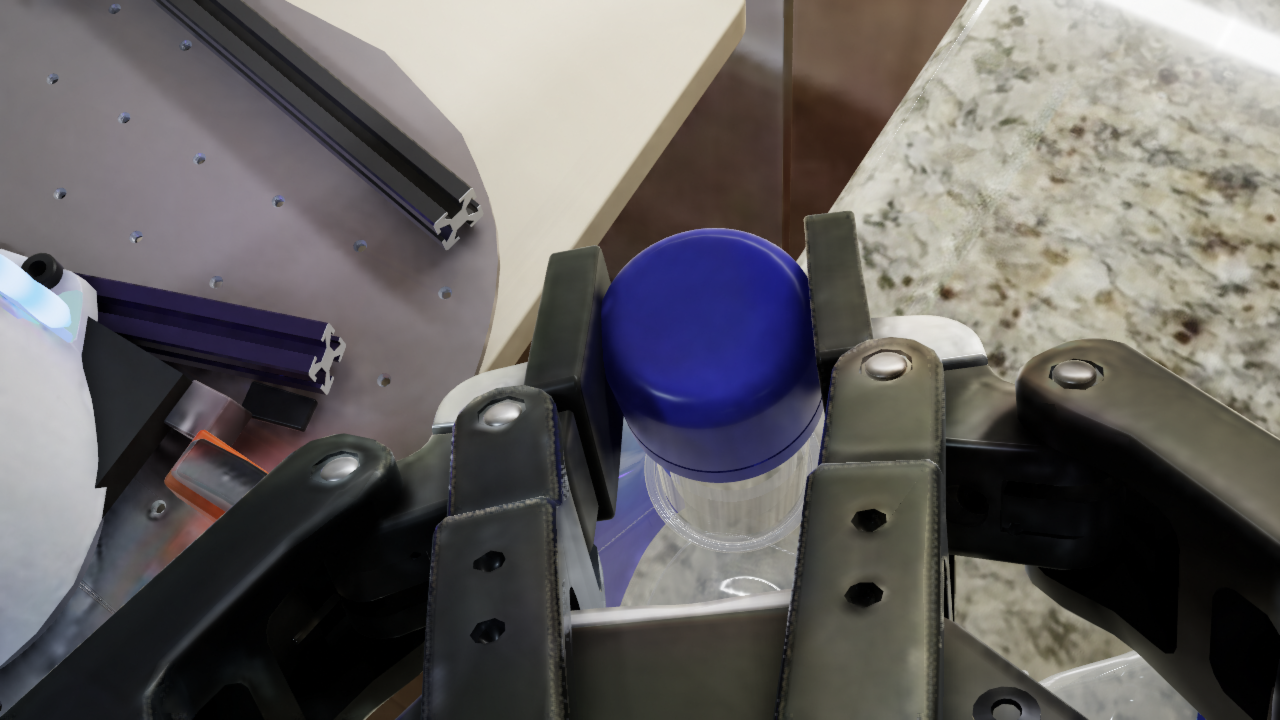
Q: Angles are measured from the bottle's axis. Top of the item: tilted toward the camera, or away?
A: Away
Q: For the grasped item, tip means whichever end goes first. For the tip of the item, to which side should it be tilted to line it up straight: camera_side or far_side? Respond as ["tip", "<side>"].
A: ["tip", "far_side"]
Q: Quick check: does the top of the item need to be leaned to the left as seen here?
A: No.
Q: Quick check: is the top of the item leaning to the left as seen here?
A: Yes.
